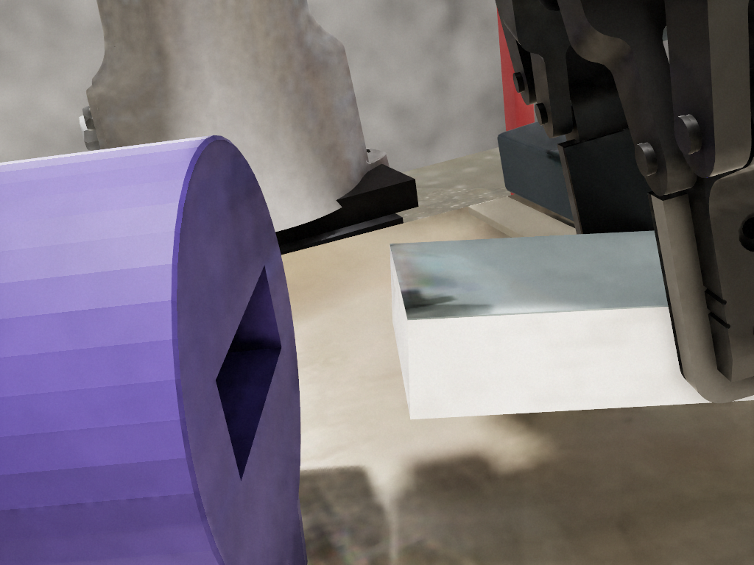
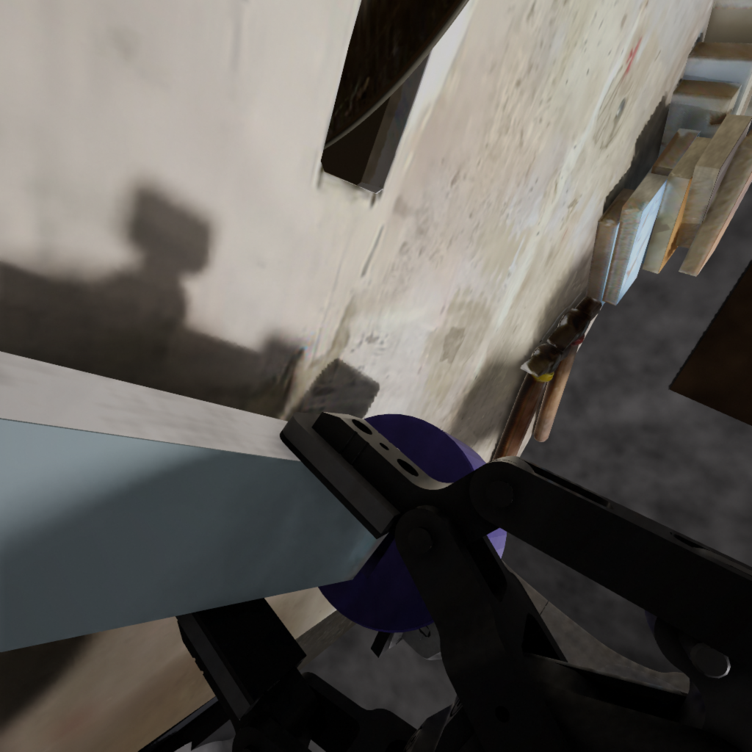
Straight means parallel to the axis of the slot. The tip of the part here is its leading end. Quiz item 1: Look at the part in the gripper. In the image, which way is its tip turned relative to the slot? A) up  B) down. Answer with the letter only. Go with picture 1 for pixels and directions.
A
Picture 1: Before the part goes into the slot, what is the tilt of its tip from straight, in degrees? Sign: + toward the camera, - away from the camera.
+7.1°
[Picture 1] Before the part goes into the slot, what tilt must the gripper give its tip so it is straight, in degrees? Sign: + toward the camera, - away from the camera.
-7.1°
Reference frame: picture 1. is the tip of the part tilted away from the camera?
no
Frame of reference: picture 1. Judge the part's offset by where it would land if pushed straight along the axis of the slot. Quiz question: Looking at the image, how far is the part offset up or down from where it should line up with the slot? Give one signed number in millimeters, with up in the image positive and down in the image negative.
+5 mm
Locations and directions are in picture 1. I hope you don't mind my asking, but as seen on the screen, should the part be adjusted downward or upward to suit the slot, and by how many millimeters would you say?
Downward, 5 mm
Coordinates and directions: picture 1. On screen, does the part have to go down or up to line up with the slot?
Down
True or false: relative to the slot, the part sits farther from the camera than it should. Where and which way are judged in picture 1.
False
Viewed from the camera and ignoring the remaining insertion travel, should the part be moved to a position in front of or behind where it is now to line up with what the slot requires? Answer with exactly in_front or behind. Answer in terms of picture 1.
behind
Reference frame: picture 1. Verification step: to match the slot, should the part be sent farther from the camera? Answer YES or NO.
YES
